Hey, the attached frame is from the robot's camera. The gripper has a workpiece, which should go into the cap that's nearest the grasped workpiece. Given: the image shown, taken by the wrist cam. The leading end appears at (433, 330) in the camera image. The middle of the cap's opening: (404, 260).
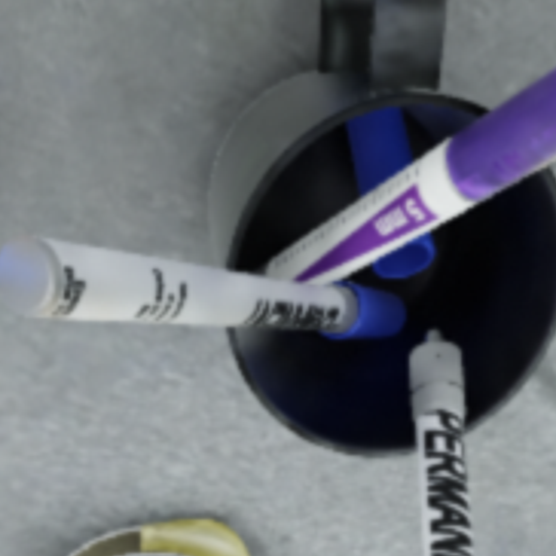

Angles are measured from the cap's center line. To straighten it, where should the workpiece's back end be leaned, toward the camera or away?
It should be leaned away from the camera.

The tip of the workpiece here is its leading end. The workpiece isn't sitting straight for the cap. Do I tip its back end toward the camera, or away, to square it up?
Away

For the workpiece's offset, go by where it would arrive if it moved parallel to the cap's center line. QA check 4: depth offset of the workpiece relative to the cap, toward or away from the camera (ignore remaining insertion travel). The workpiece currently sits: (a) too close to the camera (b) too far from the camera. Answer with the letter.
a

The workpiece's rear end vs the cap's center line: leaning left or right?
left

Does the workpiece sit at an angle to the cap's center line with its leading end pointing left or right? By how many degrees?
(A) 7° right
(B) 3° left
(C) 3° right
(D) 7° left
A
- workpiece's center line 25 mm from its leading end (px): (438, 415)
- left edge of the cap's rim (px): (377, 267)
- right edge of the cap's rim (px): (430, 252)
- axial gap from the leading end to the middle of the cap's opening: 23.4 mm
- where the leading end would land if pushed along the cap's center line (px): (415, 250)
